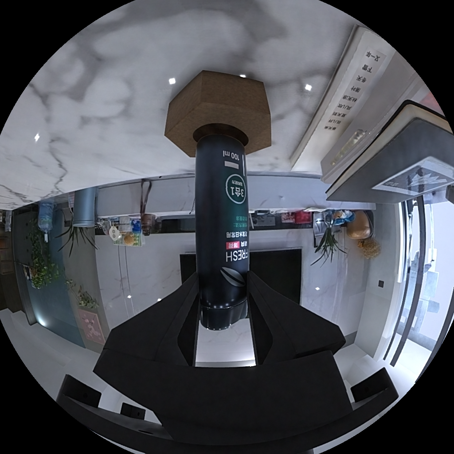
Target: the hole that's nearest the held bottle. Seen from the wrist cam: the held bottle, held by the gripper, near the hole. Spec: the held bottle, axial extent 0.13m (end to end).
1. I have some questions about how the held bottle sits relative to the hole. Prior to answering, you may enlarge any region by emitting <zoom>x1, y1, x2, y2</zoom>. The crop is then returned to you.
<zoom>110, 90, 360, 340</zoom>
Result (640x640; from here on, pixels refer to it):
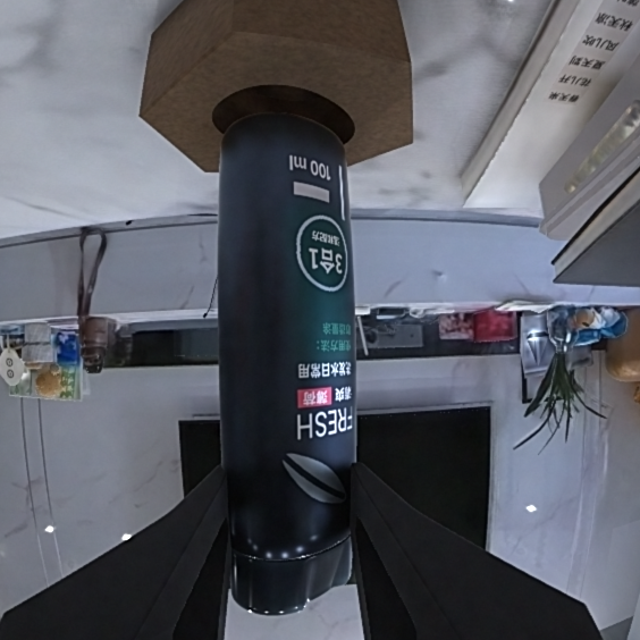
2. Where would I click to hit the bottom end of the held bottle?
(285,136)
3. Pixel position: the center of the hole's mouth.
(286,125)
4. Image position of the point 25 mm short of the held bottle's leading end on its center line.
(286,216)
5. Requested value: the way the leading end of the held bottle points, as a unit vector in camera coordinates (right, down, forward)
[-0.02, -1.00, 0.01]
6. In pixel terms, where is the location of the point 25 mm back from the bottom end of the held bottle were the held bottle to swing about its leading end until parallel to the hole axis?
(287,216)
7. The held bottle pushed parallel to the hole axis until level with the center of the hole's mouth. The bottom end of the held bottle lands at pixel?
(284,131)
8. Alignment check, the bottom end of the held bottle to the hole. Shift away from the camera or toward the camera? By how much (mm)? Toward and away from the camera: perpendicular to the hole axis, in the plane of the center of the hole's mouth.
3.6 mm toward
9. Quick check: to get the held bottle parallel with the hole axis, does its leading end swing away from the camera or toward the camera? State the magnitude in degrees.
1.4 degrees away
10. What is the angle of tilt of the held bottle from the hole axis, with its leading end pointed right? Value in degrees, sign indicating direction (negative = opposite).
0.8
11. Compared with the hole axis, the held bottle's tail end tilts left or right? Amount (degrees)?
0.8 degrees left
